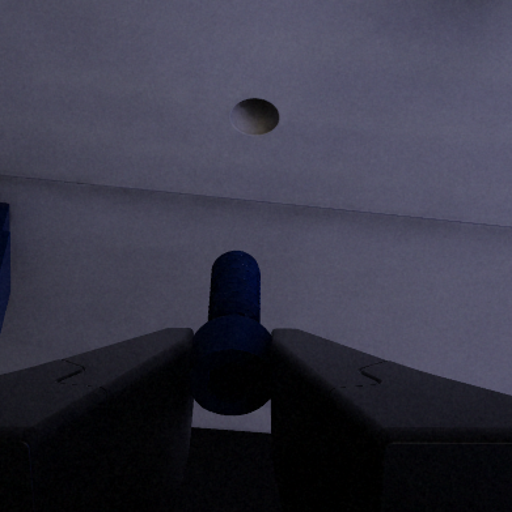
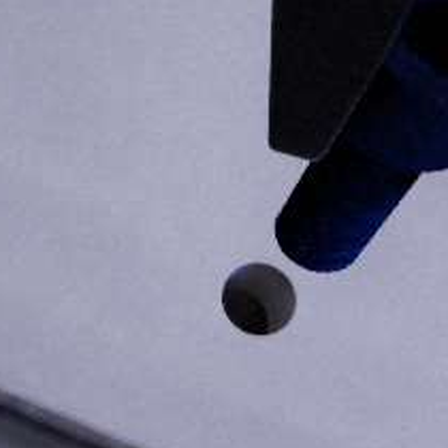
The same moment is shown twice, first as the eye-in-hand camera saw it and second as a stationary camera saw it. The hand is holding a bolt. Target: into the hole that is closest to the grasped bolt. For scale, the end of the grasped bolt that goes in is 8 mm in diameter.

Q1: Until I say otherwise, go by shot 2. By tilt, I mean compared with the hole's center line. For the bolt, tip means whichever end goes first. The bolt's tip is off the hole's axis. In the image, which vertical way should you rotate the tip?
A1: Up
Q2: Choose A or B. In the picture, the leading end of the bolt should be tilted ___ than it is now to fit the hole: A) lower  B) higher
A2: B
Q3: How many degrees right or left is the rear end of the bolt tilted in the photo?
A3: 4.8° right.
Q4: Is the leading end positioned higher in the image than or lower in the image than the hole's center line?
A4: lower
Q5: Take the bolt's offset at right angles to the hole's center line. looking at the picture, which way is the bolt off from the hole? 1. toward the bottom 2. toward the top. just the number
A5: 1
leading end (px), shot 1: (236, 270)
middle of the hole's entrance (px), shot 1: (254, 117)
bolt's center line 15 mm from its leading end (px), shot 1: (233, 325)
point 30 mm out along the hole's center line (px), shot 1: (251, 234)
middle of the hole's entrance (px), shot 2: (258, 298)
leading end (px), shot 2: (316, 237)
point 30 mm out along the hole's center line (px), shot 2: (329, 234)
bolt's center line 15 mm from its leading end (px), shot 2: (378, 145)
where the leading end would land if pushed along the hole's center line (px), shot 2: (234, 314)
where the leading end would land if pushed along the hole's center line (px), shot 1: (241, 128)
